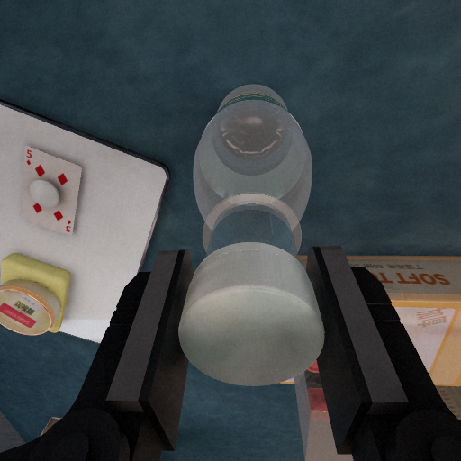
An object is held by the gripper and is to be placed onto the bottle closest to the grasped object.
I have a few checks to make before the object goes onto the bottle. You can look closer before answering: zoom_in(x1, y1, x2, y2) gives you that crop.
zoom_in(170, 190, 350, 370)
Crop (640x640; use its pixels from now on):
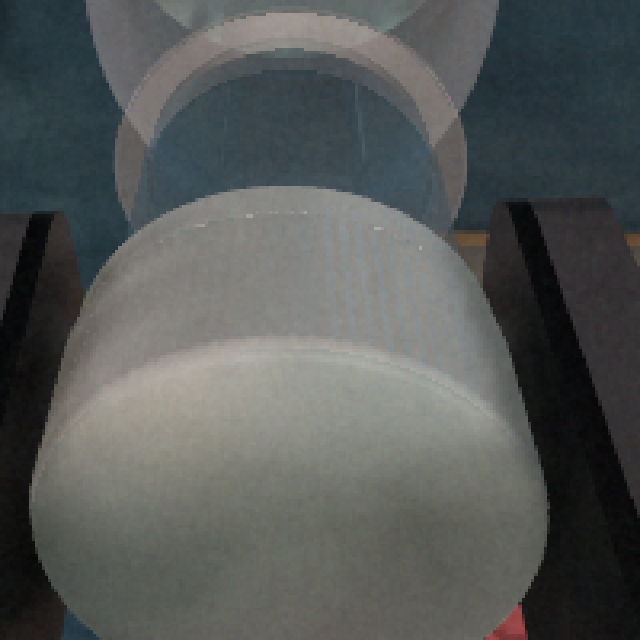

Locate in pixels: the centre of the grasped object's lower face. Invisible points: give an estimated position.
(283, 359)

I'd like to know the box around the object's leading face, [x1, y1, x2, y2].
[75, 183, 496, 504]

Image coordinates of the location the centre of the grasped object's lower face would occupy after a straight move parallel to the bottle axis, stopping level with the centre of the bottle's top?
(284, 327)

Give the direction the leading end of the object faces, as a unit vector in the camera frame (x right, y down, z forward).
[0.05, -0.50, 0.87]

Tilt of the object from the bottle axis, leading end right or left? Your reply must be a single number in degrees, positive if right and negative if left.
-0.7

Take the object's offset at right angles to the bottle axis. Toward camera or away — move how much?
2.9 mm toward the camera.

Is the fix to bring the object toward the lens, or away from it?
Toward the lens, 2.9 mm.

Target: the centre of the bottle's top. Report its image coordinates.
(289, 296)

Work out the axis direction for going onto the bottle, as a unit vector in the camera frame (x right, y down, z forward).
[0.06, -0.50, 0.86]

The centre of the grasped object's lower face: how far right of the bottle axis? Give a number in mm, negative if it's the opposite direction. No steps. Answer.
-0.4

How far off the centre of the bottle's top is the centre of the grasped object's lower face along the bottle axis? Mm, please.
3.7 mm

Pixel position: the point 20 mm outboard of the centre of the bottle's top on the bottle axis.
(289, 512)

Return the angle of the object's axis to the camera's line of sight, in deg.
41.5°
